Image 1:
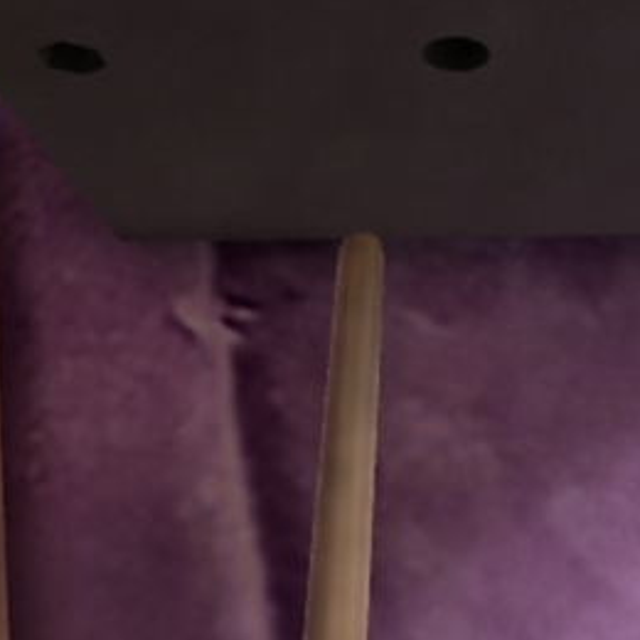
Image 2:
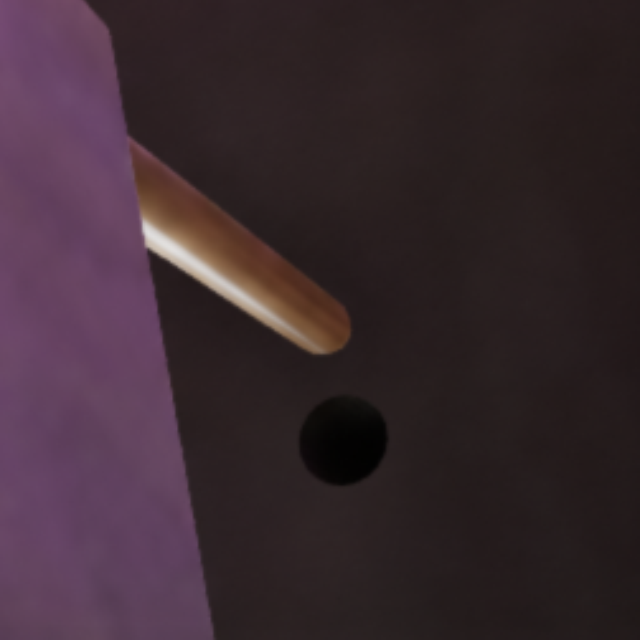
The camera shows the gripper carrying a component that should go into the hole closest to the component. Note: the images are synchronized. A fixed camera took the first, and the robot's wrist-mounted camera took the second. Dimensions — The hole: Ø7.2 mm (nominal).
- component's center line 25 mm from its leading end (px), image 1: (343, 517)
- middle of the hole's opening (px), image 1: (456, 54)
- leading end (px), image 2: (331, 333)
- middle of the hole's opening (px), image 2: (342, 440)
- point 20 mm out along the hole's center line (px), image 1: (451, 232)
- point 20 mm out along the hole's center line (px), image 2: (228, 366)
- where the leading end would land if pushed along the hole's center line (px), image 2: (448, 415)
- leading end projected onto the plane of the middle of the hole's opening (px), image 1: (376, 43)
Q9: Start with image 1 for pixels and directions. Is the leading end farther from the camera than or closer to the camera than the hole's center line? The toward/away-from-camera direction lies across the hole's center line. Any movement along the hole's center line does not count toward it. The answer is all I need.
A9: closer
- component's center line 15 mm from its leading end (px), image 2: (236, 264)
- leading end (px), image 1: (362, 236)
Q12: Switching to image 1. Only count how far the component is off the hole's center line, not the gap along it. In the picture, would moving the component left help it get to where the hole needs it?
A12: No
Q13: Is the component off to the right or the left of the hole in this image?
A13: The left
